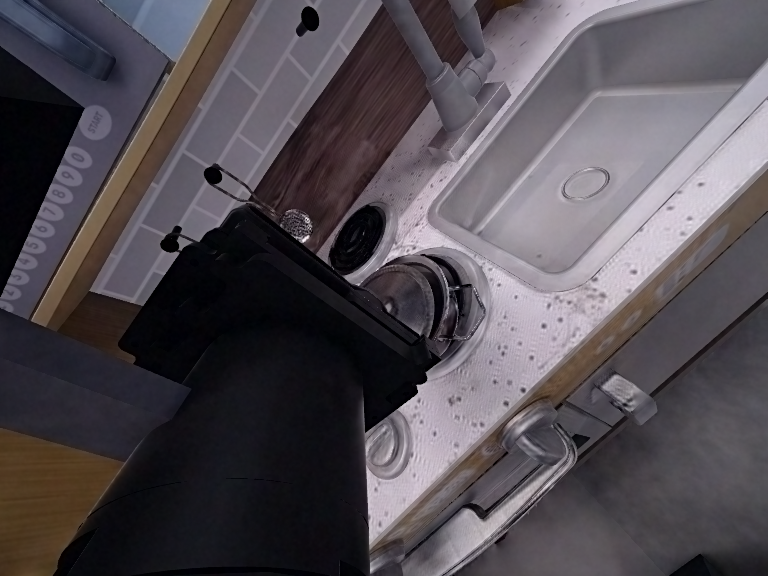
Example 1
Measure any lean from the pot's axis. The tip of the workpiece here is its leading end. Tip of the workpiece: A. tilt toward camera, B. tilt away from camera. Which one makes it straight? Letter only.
A
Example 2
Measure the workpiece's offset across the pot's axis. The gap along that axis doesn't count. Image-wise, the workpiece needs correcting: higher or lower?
Higher
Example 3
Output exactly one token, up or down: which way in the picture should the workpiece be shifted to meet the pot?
up
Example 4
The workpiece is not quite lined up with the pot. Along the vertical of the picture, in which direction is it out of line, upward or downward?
Downward
